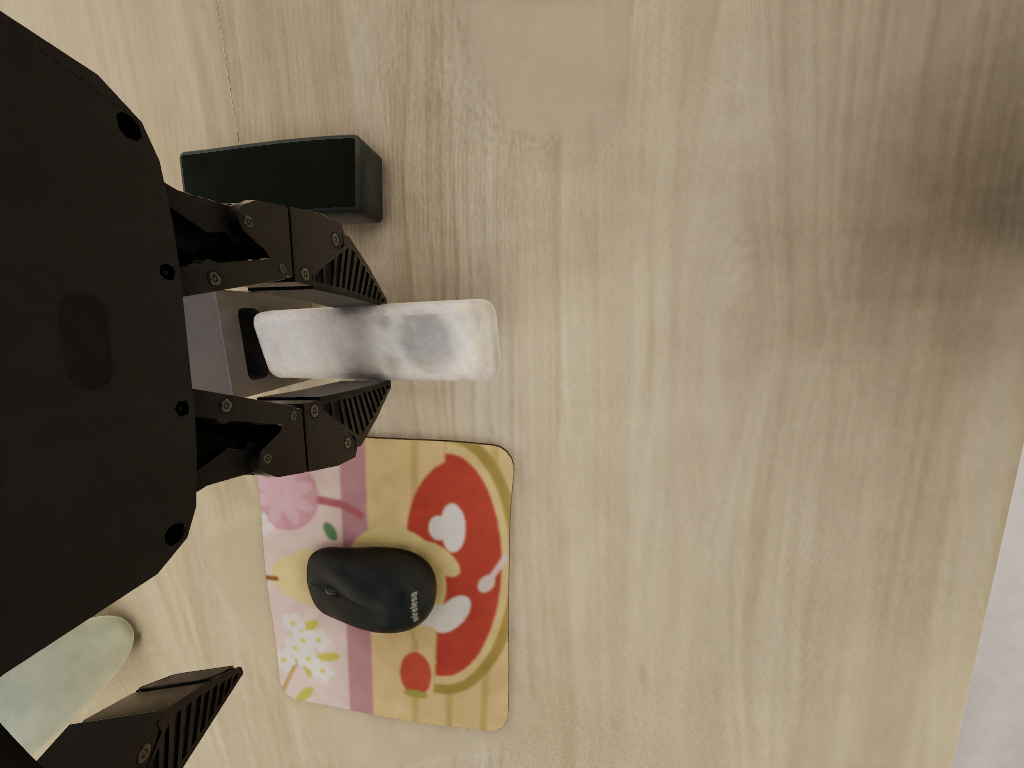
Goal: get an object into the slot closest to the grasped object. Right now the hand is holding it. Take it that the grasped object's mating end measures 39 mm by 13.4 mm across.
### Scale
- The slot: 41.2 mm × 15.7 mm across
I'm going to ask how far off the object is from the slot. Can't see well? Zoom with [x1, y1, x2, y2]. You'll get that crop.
[170, 160, 530, 520]
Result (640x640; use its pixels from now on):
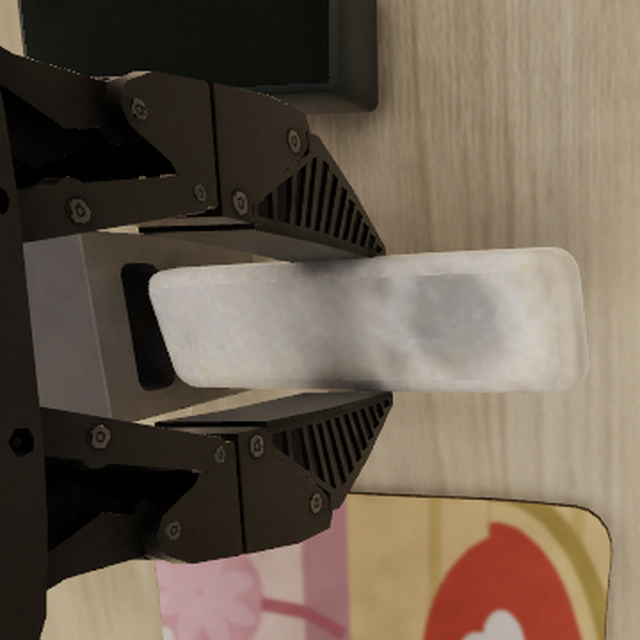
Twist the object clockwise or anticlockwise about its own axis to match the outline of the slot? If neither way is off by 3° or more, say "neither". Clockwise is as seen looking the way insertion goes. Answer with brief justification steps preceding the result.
Across its leading end, its midline runs from [157, 278] to [188, 374]
Matched to the slot, that would run from [165, 277] to [181, 376]
So it's rolled about 10° anticlockwise
Final answer: Clockwise
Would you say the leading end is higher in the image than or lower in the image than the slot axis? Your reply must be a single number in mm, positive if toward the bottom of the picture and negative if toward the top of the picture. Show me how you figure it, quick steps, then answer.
Leading end at [173, 327], slot at [149, 327]
Gap along the axis ≈ 4.2 mm
Pushed straight in, it lands at [162, 328]
Its miss has a component of 1.2 px toward the bottom of the picture
Scale that way ≈ 3.06 px/mm
Offset = 1.2 / 3.06 = 0.4 mm
Final answer: 0.4
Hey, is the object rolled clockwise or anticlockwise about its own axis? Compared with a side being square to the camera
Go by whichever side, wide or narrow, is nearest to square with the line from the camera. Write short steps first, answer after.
Across its leading end, its midline runs from [157, 278] to [188, 374]
Square to the camera, that would run from [169, 277] to [178, 376]
So it's rolled about 14° anticlockwise
Final answer: Anticlockwise
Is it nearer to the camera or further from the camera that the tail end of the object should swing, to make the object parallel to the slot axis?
Further
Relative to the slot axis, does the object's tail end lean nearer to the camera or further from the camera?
Nearer
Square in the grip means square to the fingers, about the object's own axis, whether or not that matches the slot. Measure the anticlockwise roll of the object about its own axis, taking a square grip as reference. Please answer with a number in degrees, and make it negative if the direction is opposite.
15
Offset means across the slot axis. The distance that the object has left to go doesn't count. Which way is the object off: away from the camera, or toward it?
away
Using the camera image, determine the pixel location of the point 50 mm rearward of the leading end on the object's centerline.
[292, 325]
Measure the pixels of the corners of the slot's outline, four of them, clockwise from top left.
[118, 262], [158, 263], [176, 385], [140, 393]
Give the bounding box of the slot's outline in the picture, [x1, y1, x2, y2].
[118, 262, 176, 393]
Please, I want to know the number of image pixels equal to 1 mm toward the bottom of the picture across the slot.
3.1
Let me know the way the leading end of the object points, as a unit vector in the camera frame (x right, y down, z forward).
[-0.95, -0.02, 0.32]
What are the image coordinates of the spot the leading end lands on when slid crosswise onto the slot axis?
[160, 326]
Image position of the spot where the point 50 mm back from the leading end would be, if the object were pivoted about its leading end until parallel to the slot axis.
[313, 324]
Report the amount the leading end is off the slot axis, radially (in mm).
5.4 mm
